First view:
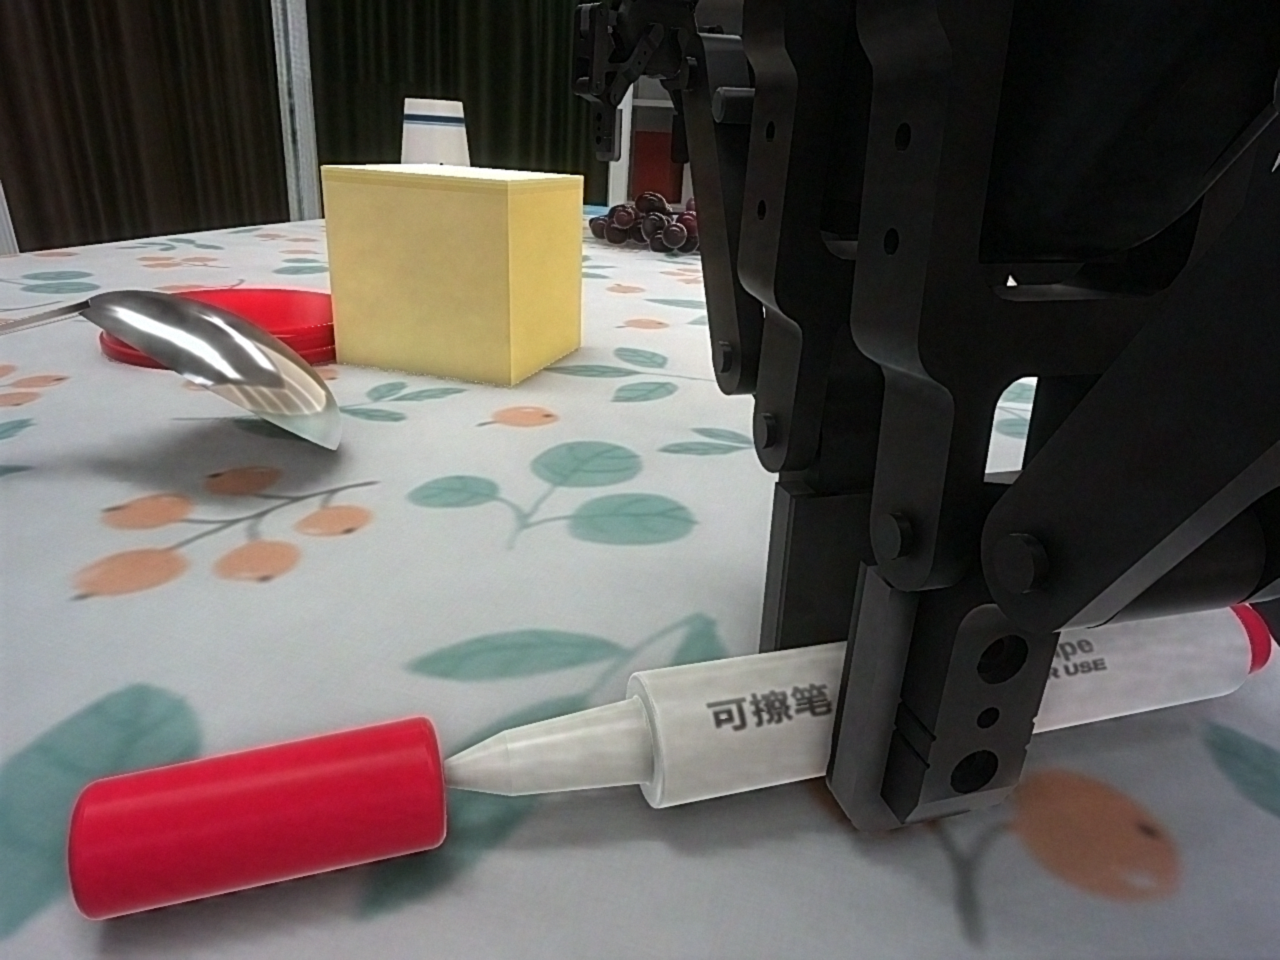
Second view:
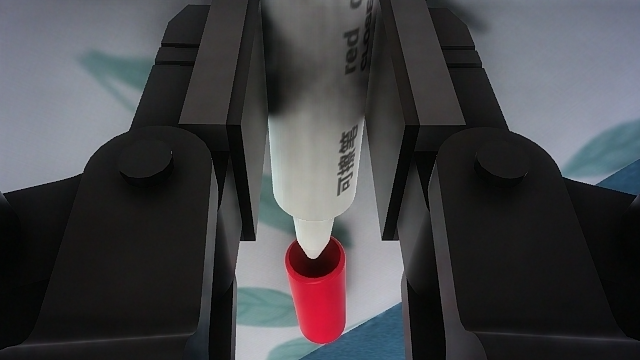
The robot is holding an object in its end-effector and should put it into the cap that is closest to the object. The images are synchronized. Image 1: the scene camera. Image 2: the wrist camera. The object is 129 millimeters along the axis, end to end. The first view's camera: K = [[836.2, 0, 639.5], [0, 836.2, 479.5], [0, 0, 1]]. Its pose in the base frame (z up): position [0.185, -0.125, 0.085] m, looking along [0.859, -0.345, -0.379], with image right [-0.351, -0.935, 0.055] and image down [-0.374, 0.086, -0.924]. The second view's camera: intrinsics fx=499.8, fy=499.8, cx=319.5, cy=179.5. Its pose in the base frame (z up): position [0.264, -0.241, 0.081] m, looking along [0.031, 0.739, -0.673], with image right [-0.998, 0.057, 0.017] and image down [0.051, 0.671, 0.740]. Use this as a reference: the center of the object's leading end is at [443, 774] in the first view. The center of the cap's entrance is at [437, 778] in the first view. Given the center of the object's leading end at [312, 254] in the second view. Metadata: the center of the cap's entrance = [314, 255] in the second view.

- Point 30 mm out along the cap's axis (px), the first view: [660, 732]
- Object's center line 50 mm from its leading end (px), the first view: [805, 711]
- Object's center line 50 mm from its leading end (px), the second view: [316, 102]
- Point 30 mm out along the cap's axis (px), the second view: [305, 175]
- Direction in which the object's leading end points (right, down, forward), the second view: [-0.02, 0.65, 0.76]
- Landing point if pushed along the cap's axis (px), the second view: [313, 255]
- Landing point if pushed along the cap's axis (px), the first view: [437, 775]
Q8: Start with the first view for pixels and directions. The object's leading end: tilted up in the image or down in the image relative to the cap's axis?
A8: Up
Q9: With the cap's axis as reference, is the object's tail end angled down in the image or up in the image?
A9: Down
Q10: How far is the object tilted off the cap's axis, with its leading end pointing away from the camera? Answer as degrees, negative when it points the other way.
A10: 5
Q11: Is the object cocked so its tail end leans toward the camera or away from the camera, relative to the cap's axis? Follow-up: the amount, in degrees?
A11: Toward, 5°
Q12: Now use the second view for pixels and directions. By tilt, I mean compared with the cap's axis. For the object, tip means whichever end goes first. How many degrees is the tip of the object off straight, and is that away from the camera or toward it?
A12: 2°, away from the camera
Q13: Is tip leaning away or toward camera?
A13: away
